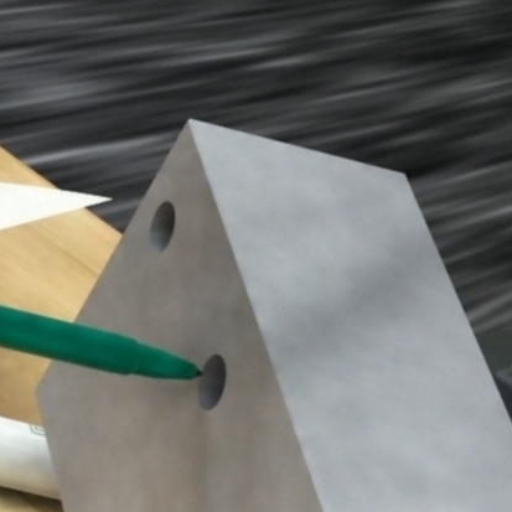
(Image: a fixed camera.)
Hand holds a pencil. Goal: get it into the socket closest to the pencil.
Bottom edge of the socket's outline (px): (206, 410)
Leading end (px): (202, 374)
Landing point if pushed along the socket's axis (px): (203, 374)
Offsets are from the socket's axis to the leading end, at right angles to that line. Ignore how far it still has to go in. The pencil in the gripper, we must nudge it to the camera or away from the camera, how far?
To the camera, 5 mm.
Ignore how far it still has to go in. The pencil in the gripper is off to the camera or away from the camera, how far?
Away from the camera, 5 mm.
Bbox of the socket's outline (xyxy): [198, 354, 225, 410]
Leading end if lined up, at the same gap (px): (211, 382)
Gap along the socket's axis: 0 mm
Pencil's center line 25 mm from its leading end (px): (115, 353)
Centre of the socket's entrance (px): (211, 382)
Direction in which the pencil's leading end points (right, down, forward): [0.75, 0.17, 0.64]
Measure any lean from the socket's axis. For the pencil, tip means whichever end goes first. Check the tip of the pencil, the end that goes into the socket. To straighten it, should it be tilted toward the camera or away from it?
Toward the camera
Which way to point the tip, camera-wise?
Toward the camera.
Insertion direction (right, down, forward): [0.88, 0.18, 0.43]
